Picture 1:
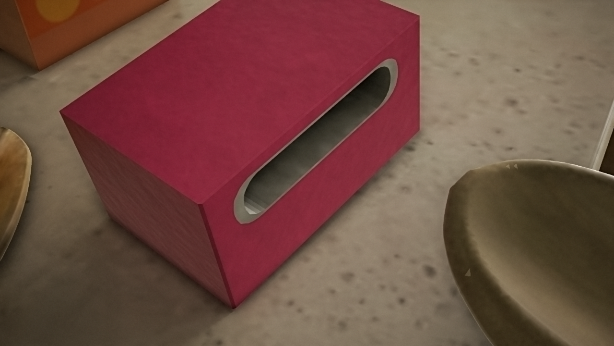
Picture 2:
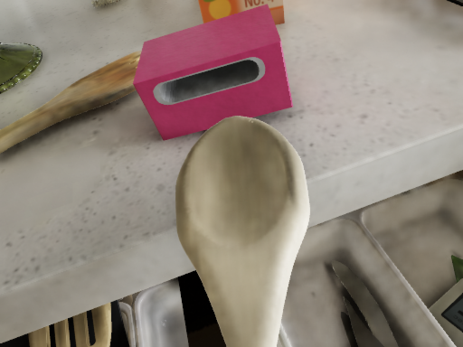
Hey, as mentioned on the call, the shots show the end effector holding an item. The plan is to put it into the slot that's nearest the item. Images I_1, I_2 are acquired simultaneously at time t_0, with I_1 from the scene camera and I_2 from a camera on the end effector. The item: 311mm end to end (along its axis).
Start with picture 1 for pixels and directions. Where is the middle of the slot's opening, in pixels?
(322, 137)
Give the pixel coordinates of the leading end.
(457, 182)
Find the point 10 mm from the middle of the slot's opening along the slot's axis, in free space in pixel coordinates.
(354, 153)
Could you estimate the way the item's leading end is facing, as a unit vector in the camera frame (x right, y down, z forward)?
[-0.72, -0.57, 0.38]
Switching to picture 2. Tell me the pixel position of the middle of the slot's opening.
(208, 82)
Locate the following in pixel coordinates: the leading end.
(231, 119)
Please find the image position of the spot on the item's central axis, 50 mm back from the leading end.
(241, 213)
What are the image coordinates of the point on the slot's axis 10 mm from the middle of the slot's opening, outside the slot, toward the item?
(208, 92)
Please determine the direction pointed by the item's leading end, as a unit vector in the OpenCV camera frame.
[-0.07, -0.82, 0.56]
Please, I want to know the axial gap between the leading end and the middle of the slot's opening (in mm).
32.9 mm
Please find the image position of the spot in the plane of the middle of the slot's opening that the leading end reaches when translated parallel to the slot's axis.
(228, 83)
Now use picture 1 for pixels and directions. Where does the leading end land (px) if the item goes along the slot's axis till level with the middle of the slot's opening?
(348, 126)
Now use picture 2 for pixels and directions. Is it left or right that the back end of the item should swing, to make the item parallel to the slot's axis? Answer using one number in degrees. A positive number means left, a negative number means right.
0
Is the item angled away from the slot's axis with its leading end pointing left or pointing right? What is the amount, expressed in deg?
0°
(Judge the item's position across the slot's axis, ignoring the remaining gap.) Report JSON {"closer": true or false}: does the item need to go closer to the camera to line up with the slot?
{"closer": true}
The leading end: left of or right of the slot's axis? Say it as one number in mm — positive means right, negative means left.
10.5
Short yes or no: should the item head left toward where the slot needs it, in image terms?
Yes
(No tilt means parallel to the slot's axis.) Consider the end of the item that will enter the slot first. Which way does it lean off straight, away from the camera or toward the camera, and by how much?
Toward the camera, 11°
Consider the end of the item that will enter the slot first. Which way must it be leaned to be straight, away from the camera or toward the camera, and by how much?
Away from the camera, 11°
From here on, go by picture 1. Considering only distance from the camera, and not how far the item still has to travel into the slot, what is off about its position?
It is too far from the camera
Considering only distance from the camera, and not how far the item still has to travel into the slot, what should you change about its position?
Move it closer to the camera
